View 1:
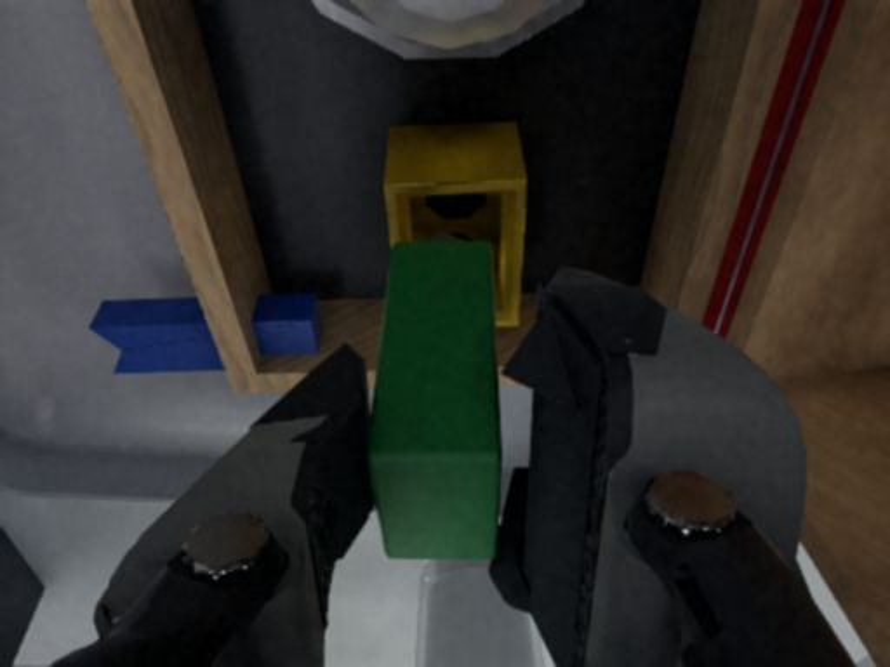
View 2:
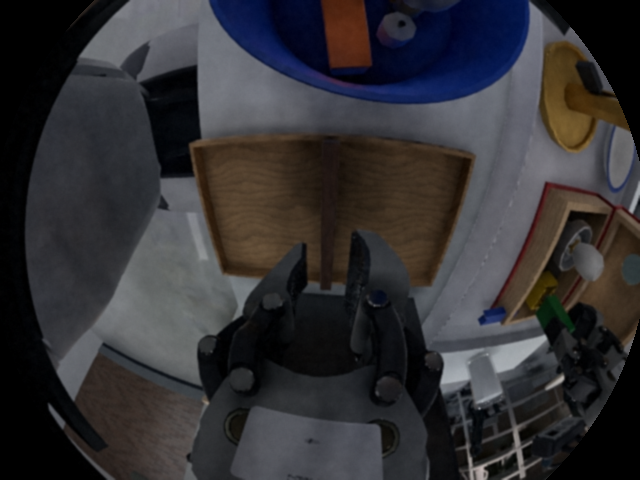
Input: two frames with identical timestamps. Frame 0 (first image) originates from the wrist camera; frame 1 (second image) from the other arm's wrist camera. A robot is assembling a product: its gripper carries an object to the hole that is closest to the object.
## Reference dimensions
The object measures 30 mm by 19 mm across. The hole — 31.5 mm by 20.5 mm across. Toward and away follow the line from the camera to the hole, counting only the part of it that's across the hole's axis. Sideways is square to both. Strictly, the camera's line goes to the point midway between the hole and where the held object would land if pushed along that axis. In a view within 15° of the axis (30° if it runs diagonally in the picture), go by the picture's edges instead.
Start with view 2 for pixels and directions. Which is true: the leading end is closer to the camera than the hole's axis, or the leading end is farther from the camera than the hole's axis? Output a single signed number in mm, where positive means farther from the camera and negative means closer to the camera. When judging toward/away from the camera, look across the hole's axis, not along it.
-1.1
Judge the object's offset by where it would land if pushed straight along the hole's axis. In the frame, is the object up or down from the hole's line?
It's down from the line in the frame.
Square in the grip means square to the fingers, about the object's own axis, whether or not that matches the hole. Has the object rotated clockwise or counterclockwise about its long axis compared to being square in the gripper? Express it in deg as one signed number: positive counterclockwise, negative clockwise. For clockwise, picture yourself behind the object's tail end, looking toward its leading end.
0
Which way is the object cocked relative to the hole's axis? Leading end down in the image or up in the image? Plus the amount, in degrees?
up, 1°
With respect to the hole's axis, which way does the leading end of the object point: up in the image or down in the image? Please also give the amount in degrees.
up, 1°
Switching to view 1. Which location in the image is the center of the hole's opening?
[457, 262]
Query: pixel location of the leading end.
[444, 273]
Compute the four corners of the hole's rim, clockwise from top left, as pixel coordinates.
[397, 195], [514, 191], [508, 319], [409, 322]
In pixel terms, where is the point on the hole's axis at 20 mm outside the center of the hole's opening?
[460, 329]
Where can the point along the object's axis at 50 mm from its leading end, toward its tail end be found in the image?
[438, 476]
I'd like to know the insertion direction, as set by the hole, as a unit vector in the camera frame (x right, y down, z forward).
[-0.01, -0.70, 0.72]
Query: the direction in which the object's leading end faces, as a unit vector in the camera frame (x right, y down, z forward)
[0.02, -0.70, 0.71]
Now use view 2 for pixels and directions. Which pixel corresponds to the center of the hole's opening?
[545, 297]
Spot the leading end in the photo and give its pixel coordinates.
[543, 299]
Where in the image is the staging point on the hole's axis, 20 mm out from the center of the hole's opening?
[553, 310]
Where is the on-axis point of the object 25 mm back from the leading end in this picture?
[552, 315]
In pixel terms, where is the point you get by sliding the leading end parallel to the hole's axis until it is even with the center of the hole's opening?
[543, 298]
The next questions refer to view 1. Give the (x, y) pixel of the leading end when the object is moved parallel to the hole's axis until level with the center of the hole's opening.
[444, 270]
